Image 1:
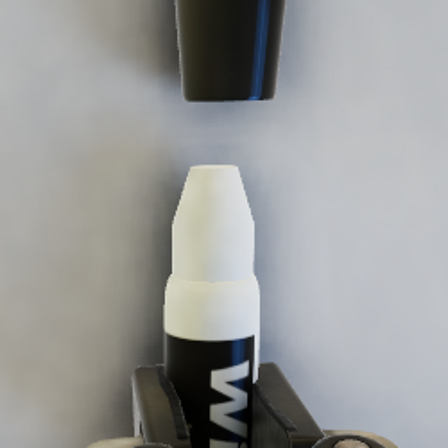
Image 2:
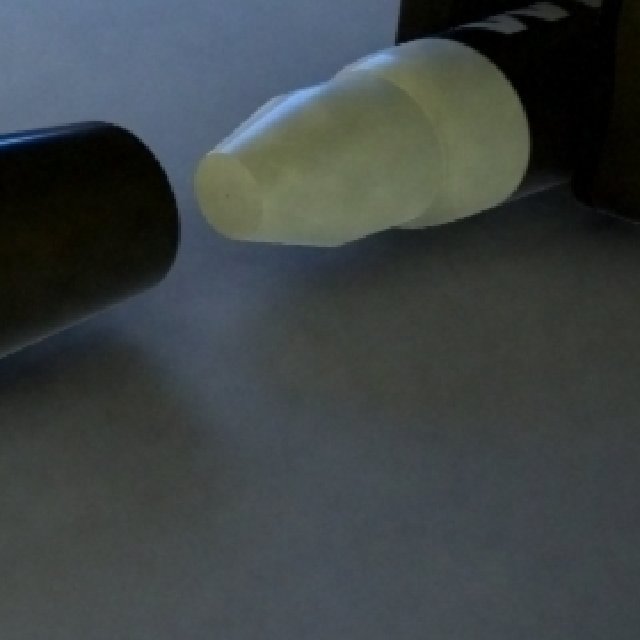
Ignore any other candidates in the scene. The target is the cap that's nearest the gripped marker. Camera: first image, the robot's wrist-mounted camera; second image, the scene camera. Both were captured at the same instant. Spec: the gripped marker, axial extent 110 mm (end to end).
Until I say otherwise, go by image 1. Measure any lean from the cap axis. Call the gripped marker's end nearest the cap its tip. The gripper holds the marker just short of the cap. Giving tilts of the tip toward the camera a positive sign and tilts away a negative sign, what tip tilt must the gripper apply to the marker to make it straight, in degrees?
+2°
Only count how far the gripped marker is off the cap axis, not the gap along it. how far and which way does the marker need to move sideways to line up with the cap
2.3 mm right
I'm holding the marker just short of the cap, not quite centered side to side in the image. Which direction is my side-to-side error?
Leftward.
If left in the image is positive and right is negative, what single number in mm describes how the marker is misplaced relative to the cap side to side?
+2.3 mm
